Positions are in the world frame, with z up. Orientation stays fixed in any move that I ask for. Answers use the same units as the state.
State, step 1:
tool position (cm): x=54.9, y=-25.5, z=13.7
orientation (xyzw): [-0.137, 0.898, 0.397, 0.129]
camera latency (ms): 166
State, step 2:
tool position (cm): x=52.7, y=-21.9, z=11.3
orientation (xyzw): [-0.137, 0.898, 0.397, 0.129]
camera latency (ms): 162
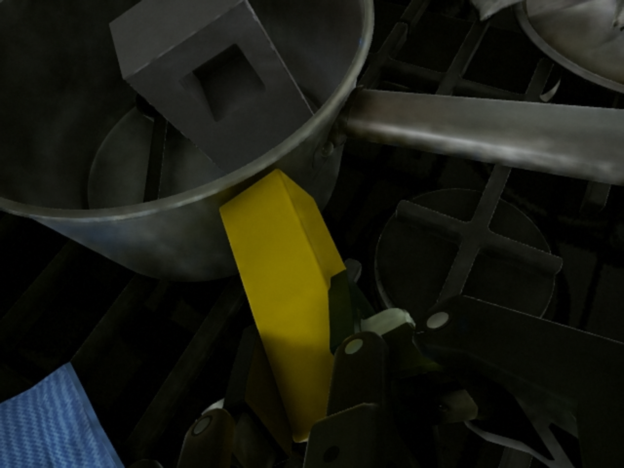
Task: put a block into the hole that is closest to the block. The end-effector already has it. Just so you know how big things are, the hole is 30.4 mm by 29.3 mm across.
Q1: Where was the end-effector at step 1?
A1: x=54.9, y=-25.5, z=13.7
